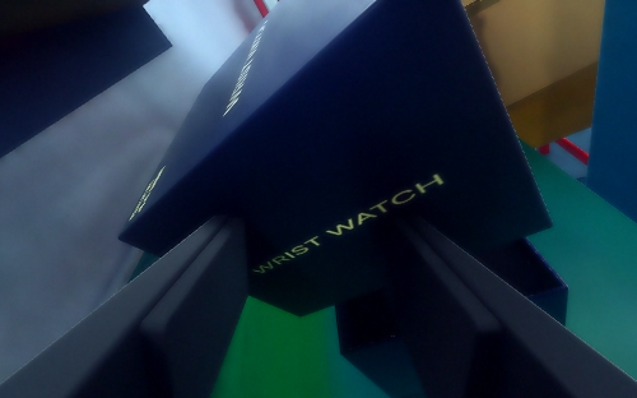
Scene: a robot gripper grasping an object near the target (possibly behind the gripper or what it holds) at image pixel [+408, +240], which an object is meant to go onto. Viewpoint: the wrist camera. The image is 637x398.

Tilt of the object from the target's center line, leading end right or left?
Right
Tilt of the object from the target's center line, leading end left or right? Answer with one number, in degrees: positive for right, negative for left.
14
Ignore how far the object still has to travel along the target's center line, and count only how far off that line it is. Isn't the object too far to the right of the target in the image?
No
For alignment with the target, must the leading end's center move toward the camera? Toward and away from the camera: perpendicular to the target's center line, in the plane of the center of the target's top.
Yes
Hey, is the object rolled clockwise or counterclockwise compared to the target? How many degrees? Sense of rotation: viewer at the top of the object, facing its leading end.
Clockwise, 7 degrees
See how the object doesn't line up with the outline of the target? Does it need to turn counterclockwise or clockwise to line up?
counterclockwise
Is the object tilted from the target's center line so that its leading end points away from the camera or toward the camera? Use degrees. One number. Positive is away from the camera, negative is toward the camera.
3
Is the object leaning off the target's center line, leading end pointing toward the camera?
No
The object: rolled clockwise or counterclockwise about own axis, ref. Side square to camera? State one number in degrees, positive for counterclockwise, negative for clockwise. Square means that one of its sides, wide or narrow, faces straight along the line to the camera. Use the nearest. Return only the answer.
-22
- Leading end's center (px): [378, 187]
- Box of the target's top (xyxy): [323, 157, 572, 356]
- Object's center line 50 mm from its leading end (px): [301, 109]
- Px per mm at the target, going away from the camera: 1.6
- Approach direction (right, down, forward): [0.46, 0.67, 0.58]
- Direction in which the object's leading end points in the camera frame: [0.65, 0.51, 0.56]
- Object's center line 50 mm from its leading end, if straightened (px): [329, 86]
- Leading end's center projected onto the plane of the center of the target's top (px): [401, 234]
